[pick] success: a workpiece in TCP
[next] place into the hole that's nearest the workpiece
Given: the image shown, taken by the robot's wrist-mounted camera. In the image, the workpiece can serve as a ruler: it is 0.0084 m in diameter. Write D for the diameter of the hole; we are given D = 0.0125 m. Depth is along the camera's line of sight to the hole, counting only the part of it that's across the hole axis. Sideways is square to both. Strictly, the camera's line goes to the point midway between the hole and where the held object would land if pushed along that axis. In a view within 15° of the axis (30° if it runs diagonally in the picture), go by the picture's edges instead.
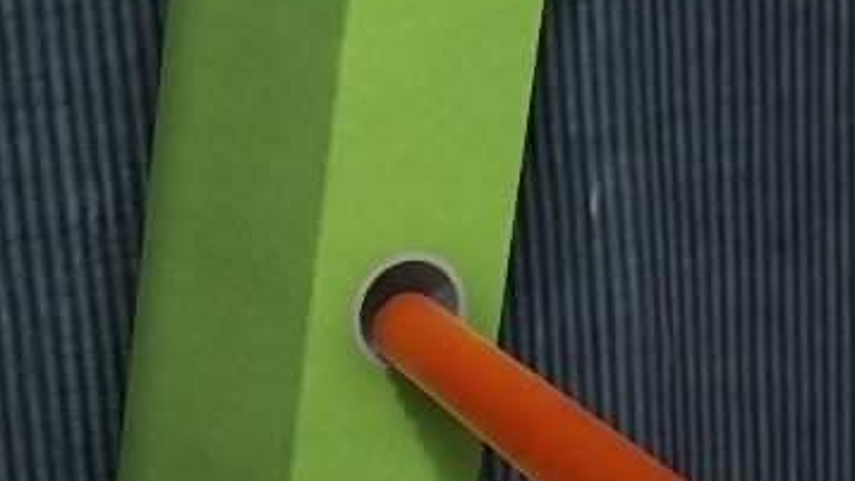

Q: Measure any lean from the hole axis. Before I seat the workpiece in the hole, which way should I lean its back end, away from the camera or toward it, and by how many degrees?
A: Away from the camera, by 4 degrees.
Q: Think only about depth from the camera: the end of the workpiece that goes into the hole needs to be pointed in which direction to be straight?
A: Toward the camera
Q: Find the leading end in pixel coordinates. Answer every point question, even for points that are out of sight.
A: [406, 327]
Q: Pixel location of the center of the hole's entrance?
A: [409, 313]
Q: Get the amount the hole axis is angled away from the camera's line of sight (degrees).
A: 30°
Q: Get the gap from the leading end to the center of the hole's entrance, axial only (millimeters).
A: 1.1 mm
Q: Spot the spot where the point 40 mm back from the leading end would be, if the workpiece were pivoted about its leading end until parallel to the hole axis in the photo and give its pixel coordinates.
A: [587, 439]
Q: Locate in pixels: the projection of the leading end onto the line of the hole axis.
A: [413, 315]
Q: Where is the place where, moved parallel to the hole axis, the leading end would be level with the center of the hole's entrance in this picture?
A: [402, 324]
